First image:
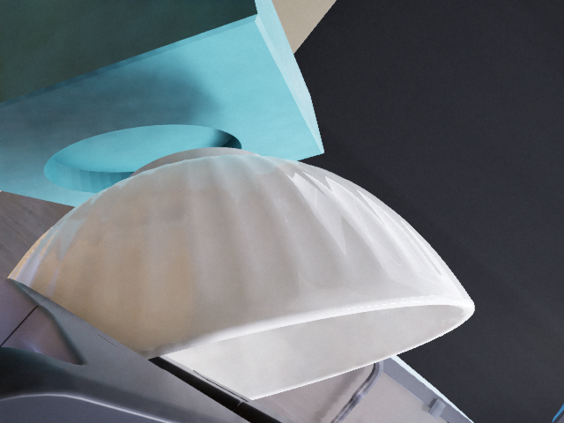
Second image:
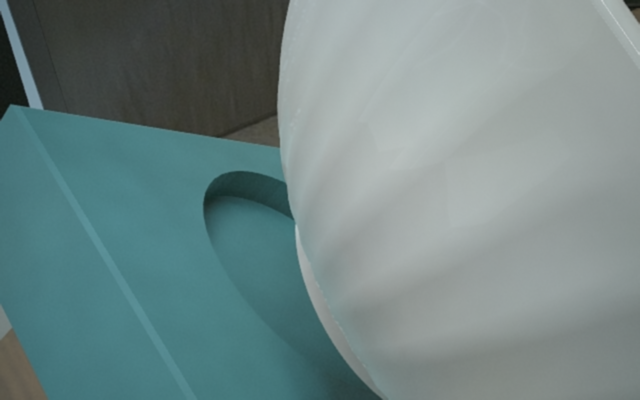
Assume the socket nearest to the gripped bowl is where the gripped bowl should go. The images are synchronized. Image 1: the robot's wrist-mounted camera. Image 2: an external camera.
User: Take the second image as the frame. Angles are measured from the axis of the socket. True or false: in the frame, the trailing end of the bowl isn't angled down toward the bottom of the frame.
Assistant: False
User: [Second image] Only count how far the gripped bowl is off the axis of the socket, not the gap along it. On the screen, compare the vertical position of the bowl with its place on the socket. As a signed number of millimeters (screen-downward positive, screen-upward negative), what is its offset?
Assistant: +14.4 mm
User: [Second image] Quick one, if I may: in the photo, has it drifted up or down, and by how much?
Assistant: Down, 14.4 mm
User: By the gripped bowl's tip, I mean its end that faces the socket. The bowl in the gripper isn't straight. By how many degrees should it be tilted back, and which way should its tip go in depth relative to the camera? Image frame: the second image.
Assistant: 9°, tip toward the camera
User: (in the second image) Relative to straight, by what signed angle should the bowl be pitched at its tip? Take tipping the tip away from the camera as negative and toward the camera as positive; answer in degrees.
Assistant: +9°
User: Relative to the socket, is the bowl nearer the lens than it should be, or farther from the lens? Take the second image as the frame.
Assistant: Nearer
